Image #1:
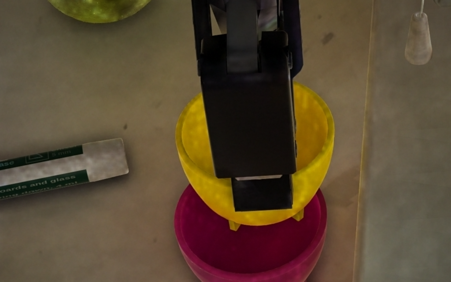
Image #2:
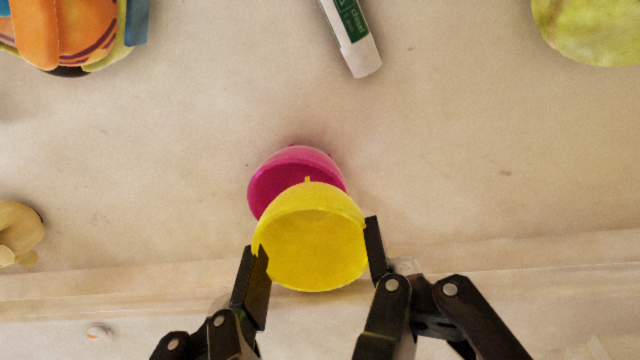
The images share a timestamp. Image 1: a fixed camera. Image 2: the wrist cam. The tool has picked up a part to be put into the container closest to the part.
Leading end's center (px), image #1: (259, 191)
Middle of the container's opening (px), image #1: (250, 214)
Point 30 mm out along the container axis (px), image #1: (243, 166)
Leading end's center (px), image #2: (313, 208)
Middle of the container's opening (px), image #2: (296, 203)
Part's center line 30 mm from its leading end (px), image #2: (313, 246)
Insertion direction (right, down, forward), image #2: [0.08, -0.55, 0.83]
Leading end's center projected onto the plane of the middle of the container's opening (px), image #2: (314, 205)
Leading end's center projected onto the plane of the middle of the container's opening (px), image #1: (259, 195)
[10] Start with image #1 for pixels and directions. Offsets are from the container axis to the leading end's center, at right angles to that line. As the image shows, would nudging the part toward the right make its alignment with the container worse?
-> Yes
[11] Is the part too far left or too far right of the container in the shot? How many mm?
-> Right, 4.8 mm
